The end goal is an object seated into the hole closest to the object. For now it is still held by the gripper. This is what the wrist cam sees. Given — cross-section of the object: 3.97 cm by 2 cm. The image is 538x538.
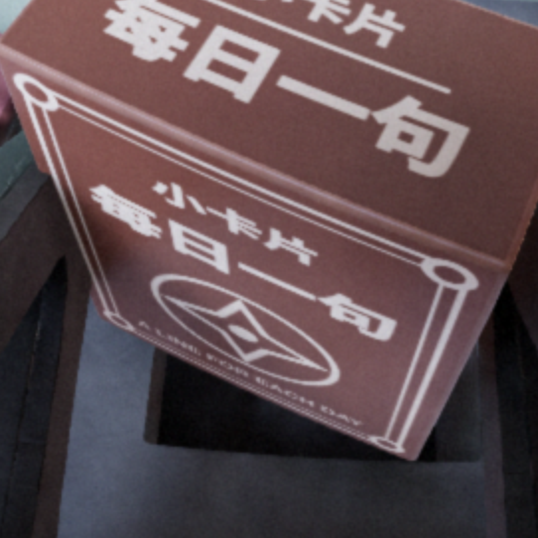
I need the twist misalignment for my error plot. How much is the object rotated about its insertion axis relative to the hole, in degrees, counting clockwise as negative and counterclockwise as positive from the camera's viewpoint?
-23°
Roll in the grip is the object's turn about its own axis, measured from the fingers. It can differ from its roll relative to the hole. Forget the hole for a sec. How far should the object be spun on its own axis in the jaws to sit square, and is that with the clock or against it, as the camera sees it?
24 degrees against the clock
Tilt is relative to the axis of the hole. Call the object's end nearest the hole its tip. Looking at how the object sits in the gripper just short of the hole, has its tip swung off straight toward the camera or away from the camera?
Its tip has swung 2° away from the camera.
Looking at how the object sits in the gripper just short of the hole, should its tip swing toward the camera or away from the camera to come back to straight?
Its tip should swing 2° toward the camera.
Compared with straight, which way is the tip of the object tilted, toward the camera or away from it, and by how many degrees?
Away from the camera, 2°
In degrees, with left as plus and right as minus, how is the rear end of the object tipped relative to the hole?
+4°
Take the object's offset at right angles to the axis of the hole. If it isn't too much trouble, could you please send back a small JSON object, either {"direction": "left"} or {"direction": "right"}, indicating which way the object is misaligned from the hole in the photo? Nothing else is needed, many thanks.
{"direction": "left"}
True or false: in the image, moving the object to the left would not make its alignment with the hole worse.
False
